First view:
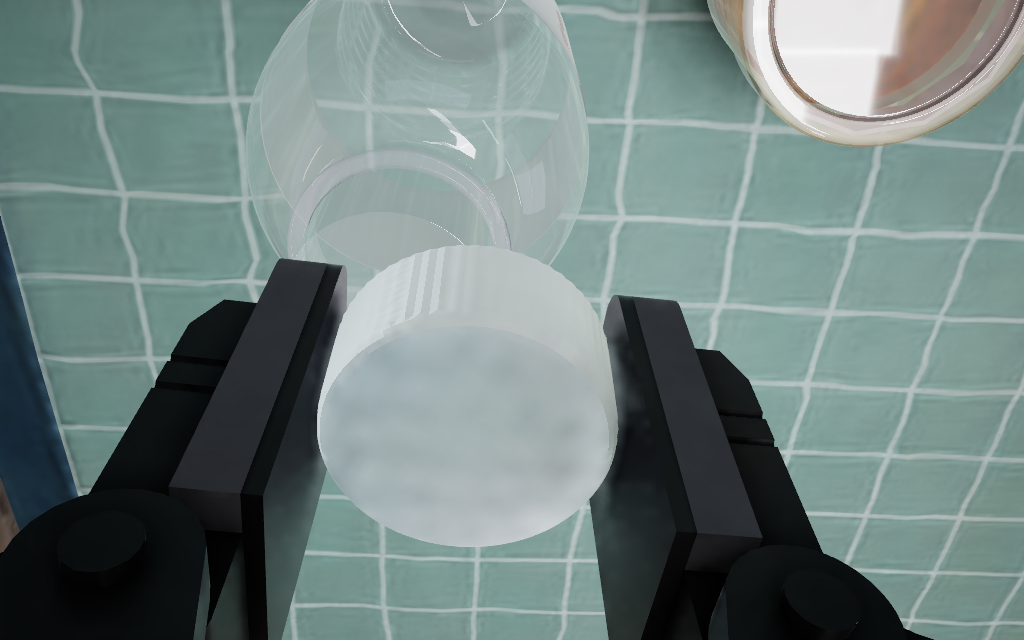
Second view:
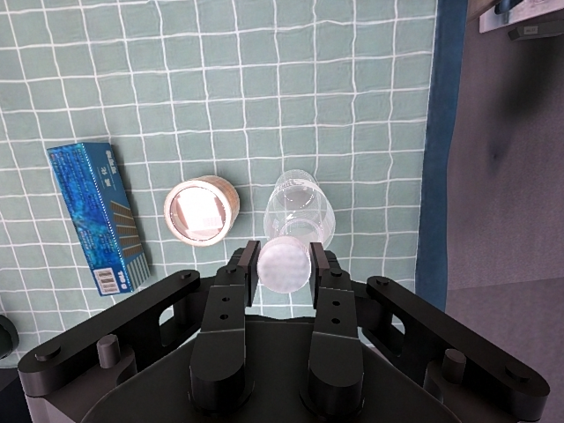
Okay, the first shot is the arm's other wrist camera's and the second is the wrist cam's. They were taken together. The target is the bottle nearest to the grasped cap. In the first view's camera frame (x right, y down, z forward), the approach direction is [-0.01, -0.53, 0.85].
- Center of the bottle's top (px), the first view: (389, 306)
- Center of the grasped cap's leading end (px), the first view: (472, 365)
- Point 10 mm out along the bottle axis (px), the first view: (379, 350)
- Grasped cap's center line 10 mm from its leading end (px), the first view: (468, 421)
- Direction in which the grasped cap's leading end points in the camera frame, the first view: [0.00, -0.53, 0.85]
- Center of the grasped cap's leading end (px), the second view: (284, 259)
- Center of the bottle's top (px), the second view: (301, 247)
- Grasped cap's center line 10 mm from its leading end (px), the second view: (284, 266)
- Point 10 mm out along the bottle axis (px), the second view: (302, 253)
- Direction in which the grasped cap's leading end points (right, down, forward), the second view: [0.02, -0.26, 0.97]
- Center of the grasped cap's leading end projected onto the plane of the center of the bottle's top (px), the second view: (284, 249)
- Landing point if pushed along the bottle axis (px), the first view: (475, 299)
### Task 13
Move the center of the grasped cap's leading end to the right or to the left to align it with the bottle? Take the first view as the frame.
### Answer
Left
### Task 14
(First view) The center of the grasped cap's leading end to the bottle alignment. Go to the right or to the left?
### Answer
Left
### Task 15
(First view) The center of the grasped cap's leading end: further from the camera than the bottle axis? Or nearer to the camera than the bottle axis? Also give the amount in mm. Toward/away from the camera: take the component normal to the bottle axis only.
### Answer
Nearer, 2.6 mm
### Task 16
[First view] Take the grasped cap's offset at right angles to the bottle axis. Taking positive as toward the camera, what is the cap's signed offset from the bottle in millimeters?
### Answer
+2.6 mm
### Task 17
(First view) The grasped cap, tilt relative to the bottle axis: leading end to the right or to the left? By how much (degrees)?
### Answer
0°
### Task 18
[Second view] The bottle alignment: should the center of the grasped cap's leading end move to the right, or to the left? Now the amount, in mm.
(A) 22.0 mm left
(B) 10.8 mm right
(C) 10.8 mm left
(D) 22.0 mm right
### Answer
B
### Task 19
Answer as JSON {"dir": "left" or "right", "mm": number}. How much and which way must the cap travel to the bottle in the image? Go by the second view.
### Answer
{"dir": "right", "mm": 10.8}
